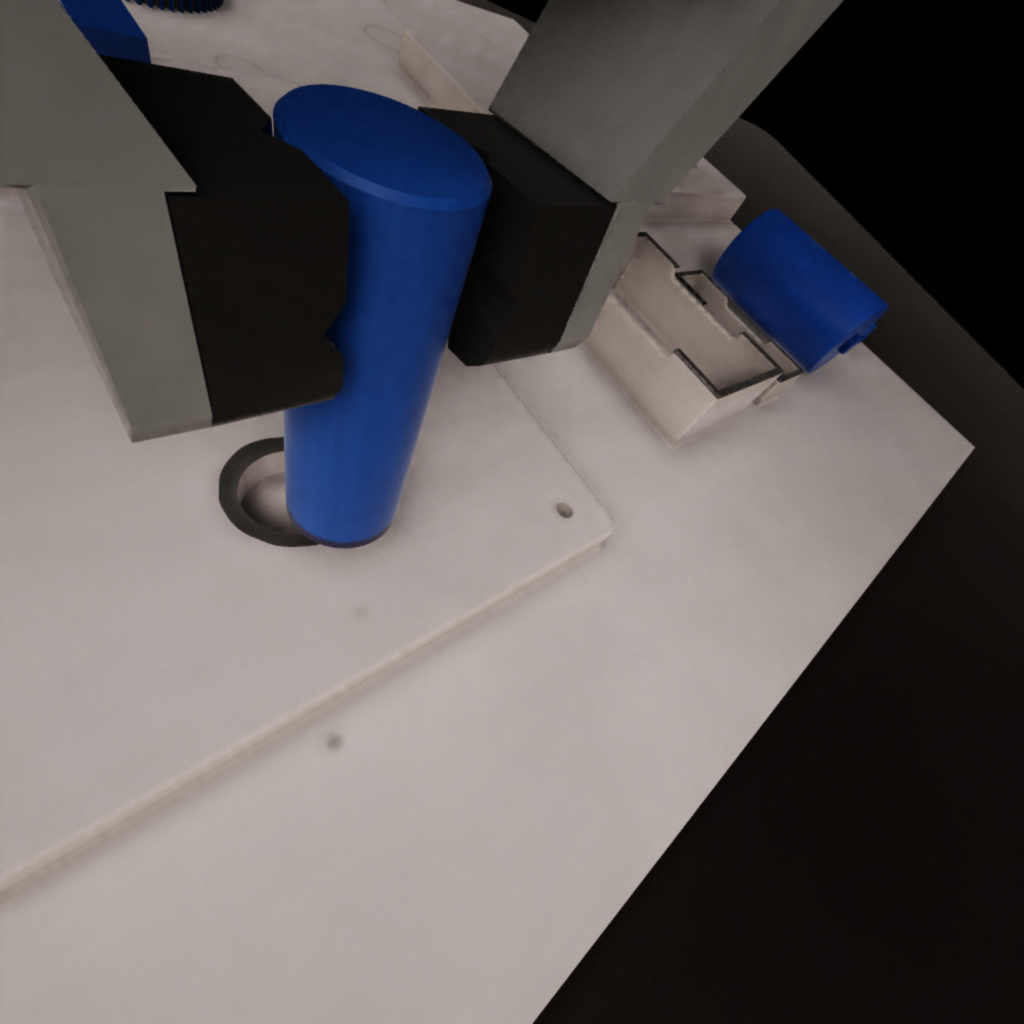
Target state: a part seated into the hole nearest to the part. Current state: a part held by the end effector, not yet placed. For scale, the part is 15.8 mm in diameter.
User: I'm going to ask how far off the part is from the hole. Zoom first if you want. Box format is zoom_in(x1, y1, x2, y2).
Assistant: zoom_in(20, 130, 640, 750)
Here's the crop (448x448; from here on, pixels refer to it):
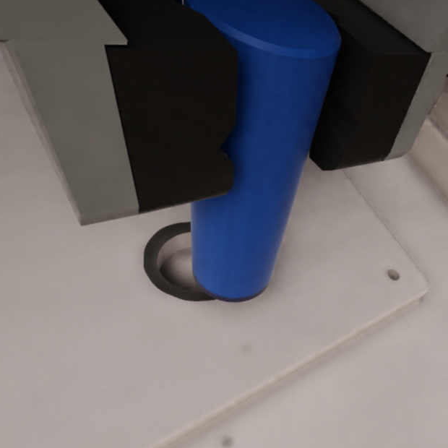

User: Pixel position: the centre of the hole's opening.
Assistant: (199, 258)

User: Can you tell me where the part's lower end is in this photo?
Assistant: (233, 270)

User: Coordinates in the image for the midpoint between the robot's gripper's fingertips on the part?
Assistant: (254, 163)

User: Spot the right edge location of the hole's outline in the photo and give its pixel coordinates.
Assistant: (238, 263)

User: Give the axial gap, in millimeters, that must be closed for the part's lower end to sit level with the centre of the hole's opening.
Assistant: 8 mm

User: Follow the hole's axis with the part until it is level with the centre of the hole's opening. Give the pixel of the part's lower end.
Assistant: (230, 288)

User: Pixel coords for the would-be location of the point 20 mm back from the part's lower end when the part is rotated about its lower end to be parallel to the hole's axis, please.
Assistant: (245, 206)

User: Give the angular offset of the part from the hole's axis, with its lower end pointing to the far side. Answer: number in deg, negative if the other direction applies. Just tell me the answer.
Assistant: -1

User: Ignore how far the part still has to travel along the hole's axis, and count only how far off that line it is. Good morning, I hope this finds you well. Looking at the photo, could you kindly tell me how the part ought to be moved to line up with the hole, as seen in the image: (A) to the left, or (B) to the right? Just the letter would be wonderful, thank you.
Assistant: A

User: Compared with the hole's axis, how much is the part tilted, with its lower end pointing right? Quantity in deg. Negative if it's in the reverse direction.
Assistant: 1

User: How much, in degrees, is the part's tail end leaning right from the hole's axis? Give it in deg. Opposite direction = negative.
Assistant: -1

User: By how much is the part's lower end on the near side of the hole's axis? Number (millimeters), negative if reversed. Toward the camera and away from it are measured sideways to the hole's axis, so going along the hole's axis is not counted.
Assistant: 7
